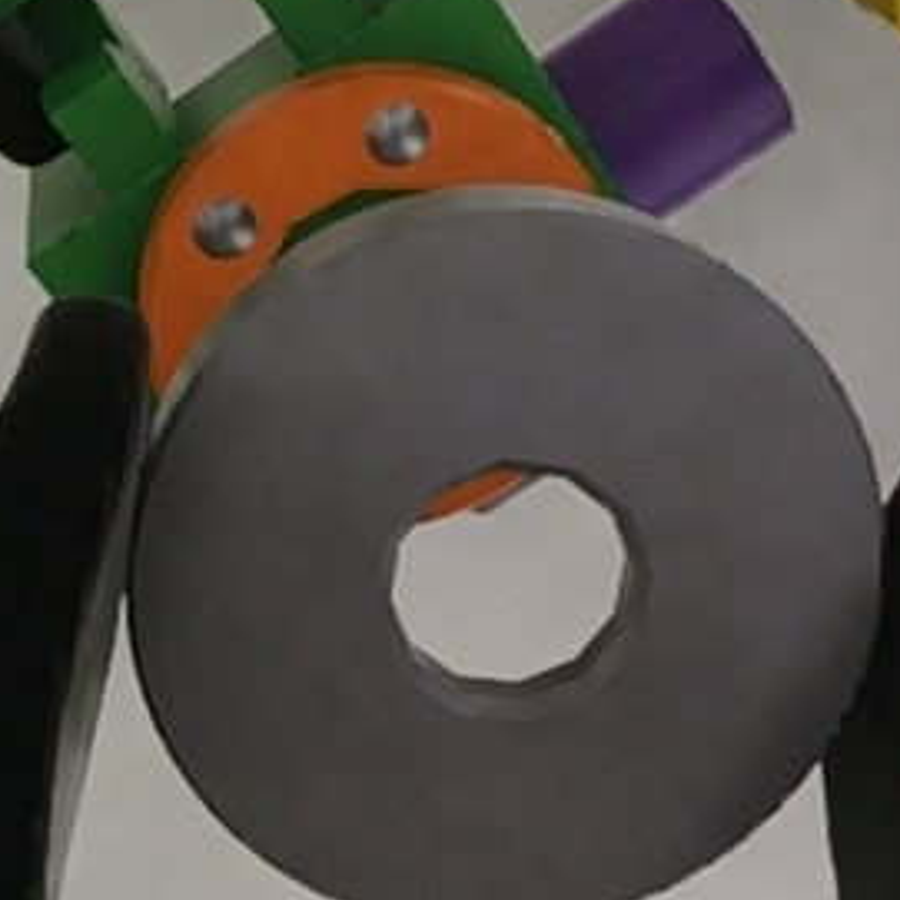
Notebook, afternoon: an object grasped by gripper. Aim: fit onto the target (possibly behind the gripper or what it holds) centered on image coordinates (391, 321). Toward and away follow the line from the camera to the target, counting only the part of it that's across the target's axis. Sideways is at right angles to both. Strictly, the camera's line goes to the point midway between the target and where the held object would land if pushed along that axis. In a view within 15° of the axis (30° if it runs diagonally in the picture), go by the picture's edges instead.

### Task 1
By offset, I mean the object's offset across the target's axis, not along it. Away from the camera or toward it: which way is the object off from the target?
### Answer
away

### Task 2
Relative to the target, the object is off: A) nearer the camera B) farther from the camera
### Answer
B

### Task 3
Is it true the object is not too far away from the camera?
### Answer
No

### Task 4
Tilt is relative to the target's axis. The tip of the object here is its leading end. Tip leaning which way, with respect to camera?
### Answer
Away from the camera.
